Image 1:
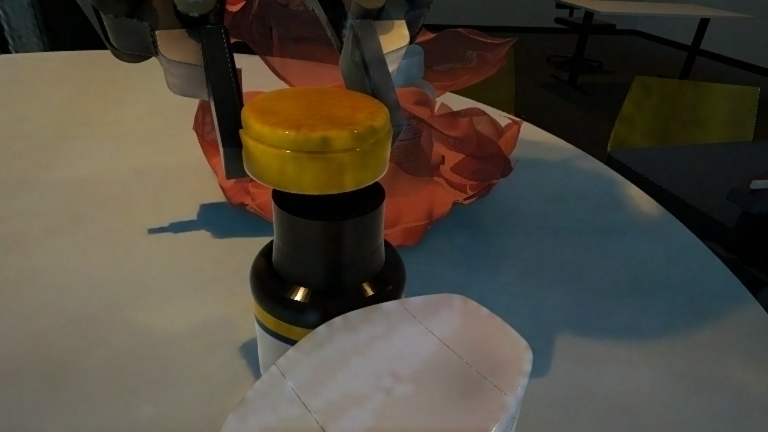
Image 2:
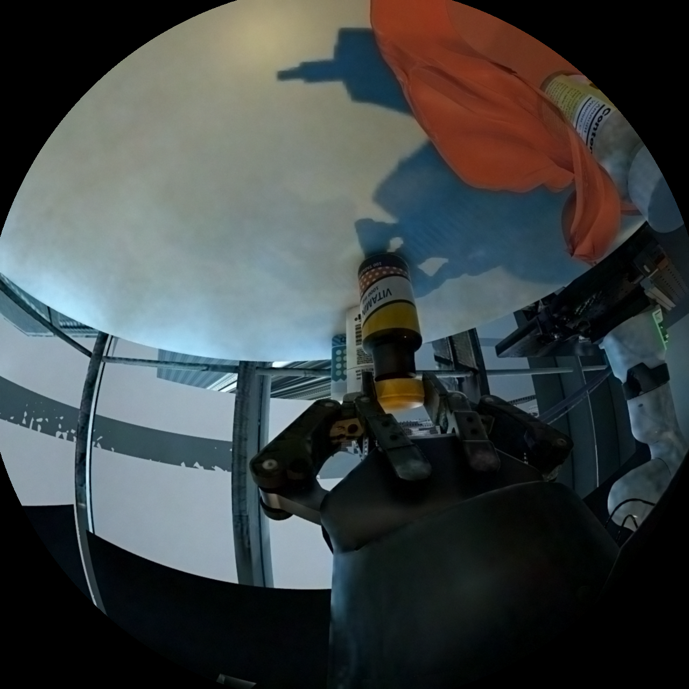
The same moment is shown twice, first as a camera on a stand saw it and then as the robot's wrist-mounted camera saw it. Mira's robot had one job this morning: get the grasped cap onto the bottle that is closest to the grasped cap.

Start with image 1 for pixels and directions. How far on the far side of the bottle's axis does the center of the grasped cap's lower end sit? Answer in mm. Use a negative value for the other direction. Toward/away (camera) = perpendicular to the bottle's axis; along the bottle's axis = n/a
5.3
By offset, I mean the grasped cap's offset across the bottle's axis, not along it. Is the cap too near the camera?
No
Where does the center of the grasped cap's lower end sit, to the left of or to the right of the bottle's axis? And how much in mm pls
3.1 mm left
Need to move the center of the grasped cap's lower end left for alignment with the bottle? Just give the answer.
no
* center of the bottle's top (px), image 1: (329,191)
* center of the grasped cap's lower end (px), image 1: (317,159)
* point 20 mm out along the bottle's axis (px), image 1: (328,123)
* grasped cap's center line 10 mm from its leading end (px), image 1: (317,125)
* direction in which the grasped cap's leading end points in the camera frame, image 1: [-0.06, 0.85, 0.52]
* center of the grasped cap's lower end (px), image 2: (395,385)
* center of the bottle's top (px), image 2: (395,378)
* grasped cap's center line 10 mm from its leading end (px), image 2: (396,399)
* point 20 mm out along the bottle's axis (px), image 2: (397,404)
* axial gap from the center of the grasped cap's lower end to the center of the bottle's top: 7.2 mm
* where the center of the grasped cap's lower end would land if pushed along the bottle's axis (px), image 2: (394,376)
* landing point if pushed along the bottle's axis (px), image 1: (317,182)
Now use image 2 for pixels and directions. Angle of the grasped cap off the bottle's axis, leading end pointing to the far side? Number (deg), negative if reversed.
0
